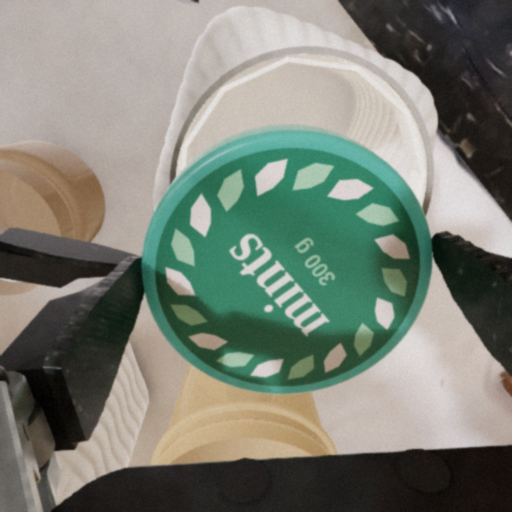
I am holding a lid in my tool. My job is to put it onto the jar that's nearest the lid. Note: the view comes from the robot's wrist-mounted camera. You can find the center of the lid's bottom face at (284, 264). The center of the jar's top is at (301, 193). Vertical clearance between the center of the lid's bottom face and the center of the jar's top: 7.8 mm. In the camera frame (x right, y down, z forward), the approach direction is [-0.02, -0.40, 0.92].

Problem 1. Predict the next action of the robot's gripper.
Shift the lid 1.20 cm right and 1.89 cm to the near side. Then slide it straight on.
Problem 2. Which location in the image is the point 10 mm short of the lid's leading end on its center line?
(286, 278)
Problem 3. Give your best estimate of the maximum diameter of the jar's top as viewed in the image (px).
270 px
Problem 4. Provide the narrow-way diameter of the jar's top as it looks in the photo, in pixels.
255 px
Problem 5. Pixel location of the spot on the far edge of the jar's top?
(332, 303)
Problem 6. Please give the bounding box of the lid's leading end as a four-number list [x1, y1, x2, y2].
[148, 124, 419, 372]
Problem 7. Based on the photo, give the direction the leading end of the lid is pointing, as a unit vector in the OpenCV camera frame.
[-0.01, -0.40, 0.92]
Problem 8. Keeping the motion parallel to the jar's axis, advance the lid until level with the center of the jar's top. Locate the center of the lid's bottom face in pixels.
(282, 255)
